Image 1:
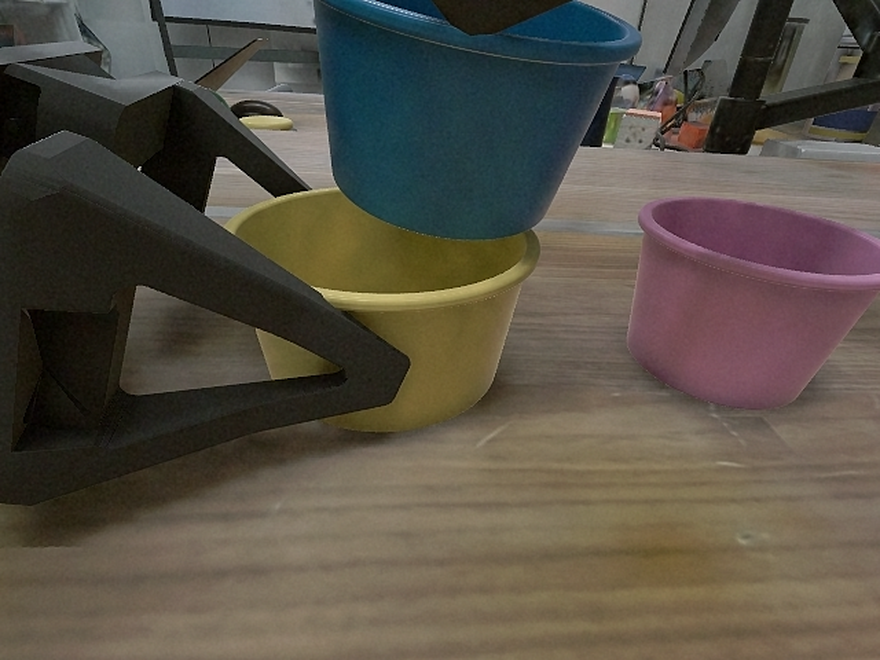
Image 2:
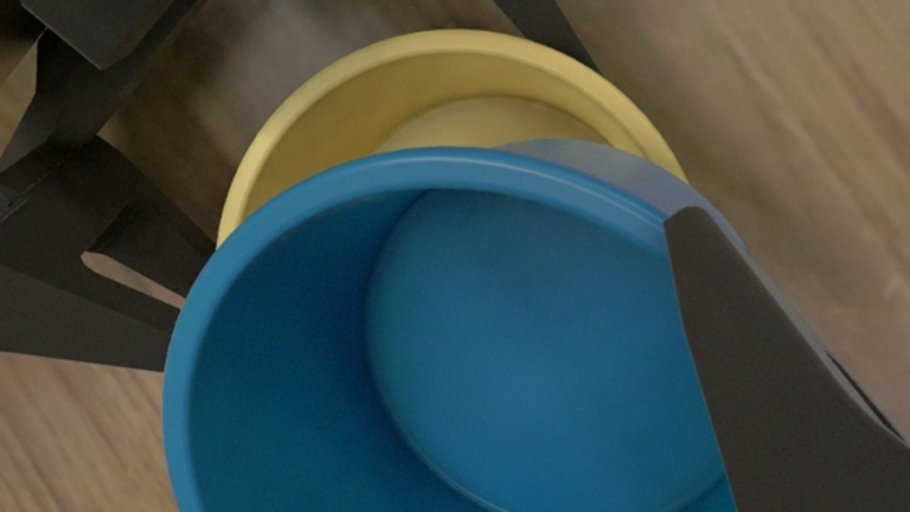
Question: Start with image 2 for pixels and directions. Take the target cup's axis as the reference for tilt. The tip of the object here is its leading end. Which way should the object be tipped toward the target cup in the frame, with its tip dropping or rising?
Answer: dropping
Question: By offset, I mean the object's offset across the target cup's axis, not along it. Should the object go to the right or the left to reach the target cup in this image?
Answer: The left
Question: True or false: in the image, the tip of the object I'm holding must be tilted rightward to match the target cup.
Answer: False
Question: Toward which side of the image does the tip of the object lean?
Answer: Right
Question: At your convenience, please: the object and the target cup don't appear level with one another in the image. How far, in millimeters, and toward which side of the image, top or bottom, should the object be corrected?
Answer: Toward the top, 6 mm
